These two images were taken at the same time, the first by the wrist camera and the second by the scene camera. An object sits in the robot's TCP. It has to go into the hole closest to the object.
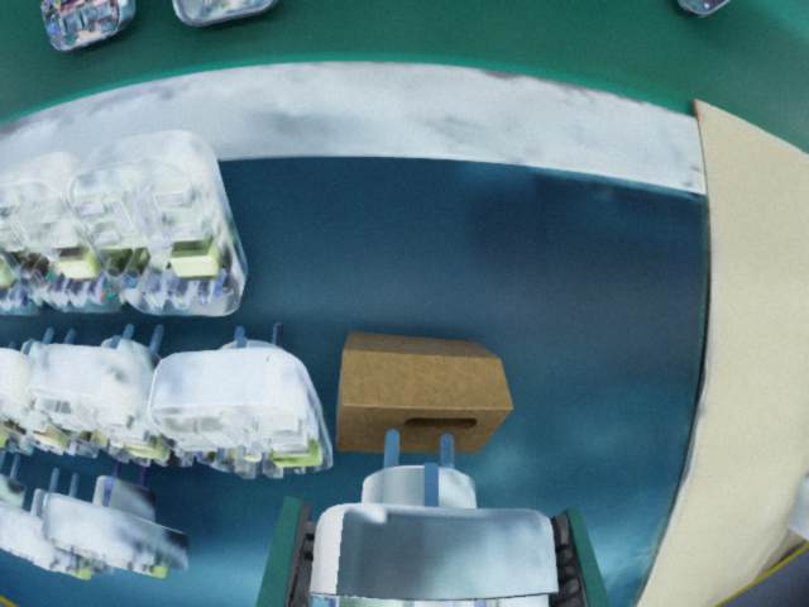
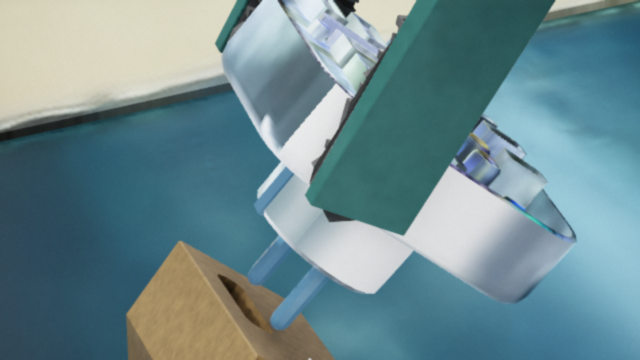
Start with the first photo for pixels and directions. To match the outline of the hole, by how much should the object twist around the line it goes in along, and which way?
Clockwise, 2°.
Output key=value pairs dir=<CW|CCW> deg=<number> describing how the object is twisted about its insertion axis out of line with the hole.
dir=CCW deg=2
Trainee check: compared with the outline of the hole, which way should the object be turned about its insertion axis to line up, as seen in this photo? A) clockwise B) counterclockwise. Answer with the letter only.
A
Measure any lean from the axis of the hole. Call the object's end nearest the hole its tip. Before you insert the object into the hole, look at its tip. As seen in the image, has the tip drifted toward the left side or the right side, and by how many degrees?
The right side, 6 degrees
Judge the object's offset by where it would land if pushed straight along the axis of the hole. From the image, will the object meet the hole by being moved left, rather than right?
No
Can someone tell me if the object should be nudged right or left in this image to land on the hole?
It should be nudged right.
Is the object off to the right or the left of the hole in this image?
The left
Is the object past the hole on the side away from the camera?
No
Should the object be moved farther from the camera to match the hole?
Yes
